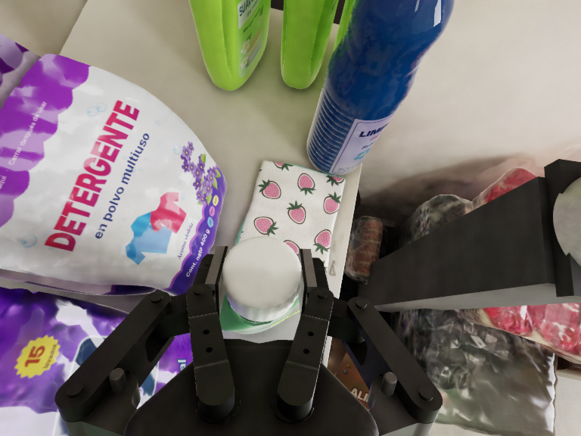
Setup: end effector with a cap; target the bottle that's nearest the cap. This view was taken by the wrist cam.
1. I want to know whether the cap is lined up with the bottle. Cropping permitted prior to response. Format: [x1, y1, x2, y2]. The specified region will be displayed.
[190, 230, 310, 350]
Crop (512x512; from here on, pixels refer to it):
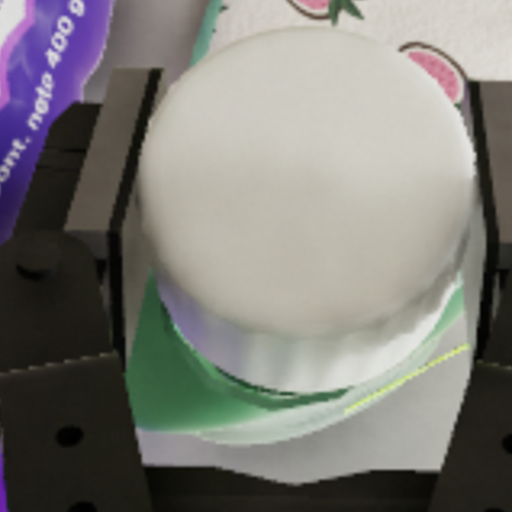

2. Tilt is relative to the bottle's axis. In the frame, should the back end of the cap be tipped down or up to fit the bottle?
down

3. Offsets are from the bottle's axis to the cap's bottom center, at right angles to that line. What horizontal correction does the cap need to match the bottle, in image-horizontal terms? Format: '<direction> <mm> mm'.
left 3 mm

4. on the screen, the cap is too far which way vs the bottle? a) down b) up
b

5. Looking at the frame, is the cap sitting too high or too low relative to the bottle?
Too high
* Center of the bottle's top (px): (285, 275)
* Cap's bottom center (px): (307, 245)
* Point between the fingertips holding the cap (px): (312, 148)
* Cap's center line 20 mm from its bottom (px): (309, 204)
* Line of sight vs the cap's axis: 15 degrees
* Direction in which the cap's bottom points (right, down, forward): [-0.08, 0.44, 0.89]

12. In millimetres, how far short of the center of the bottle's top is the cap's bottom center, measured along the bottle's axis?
Hard to tell from nearly end-on: roughly 0 to 8 mm. A look from the side would settle it.
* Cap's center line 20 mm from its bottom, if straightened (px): (306, 231)
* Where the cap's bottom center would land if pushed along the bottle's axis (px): (307, 248)
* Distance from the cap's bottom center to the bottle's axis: 5 mm
